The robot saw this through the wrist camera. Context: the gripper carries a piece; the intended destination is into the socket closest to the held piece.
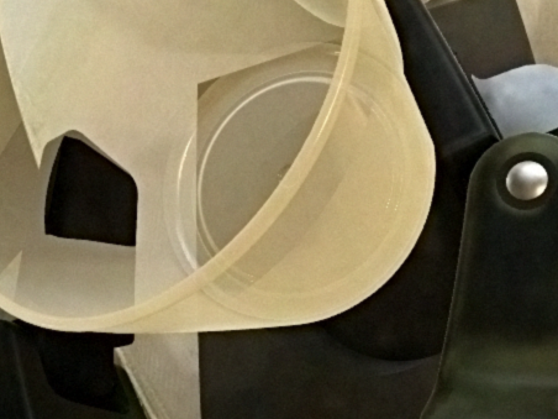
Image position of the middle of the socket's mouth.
(359, 232)

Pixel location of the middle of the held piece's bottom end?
(292, 178)

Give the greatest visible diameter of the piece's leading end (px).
275 px

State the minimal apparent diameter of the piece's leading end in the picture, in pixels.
243 px

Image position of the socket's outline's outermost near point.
(496, 279)

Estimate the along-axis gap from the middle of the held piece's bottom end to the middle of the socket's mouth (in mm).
17 mm

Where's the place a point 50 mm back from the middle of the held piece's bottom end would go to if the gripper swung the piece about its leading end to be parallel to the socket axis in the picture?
(111, 95)

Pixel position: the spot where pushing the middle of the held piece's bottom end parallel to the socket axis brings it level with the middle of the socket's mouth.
(327, 193)

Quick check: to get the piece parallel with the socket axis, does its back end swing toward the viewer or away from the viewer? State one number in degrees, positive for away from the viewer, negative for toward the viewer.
3.9

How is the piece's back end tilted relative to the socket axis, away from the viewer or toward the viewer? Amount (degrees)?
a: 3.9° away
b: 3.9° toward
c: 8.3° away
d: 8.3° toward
b

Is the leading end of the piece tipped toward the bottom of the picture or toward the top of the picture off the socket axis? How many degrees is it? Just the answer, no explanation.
Down, 4.3°

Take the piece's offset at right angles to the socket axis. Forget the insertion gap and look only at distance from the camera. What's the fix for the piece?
Move it toward the camera.

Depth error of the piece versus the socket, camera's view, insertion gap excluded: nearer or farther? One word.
farther
